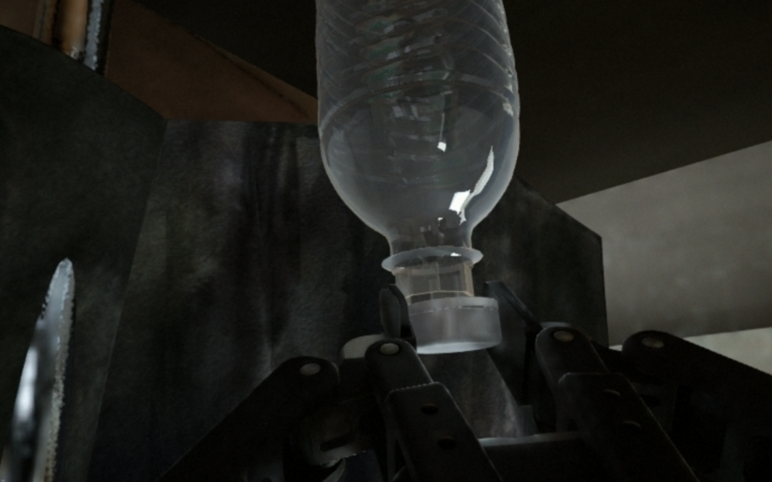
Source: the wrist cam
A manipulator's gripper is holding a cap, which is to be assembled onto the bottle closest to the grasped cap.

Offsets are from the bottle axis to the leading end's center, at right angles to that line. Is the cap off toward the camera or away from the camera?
toward the camera
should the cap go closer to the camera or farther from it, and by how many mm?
farther from the camera, 2.8 mm
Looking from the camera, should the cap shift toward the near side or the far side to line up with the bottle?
Far side
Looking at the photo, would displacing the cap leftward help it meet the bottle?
Yes
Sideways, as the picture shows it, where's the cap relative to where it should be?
Too far right
